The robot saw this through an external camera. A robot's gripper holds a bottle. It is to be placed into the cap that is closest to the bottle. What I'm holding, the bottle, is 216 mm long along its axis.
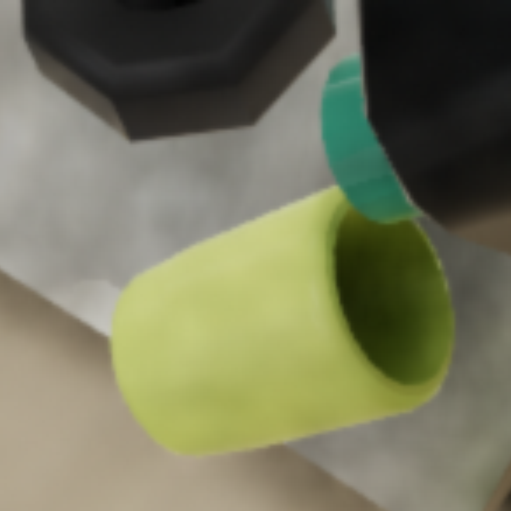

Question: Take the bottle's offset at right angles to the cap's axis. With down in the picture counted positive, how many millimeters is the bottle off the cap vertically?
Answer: -8 mm
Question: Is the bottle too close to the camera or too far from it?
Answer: Too close
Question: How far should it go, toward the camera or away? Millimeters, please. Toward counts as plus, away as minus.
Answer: -1 mm
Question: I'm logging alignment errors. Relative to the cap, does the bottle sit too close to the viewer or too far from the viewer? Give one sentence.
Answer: It sits too close to the viewer.
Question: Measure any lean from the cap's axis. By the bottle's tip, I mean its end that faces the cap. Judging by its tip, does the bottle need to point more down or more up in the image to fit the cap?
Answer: down
